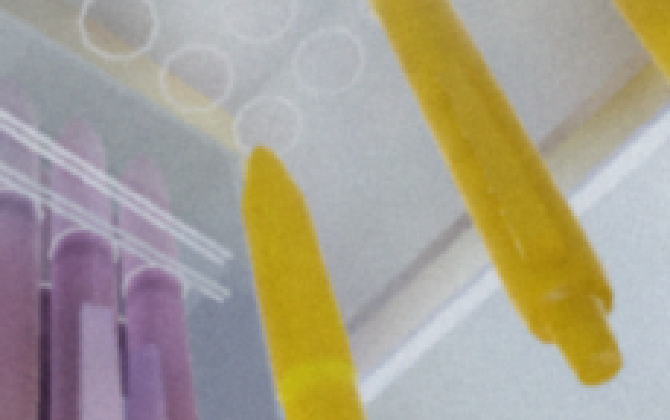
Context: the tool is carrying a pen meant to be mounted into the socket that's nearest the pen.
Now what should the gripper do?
Tilt the pen's back end 10° towards the camera, pivoting on its leading end. Shift the pen 2.2 mm right and 2.6 mm away from the camera. Then guide it straight in.
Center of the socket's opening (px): x=267, y=127
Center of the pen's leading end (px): x=259, y=149
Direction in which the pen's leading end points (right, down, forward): [-0.21, -0.82, 0.54]
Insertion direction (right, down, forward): [-0.17, -0.71, 0.68]
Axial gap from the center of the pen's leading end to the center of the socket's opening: 10.1 mm
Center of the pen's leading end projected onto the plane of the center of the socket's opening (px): x=252, y=118
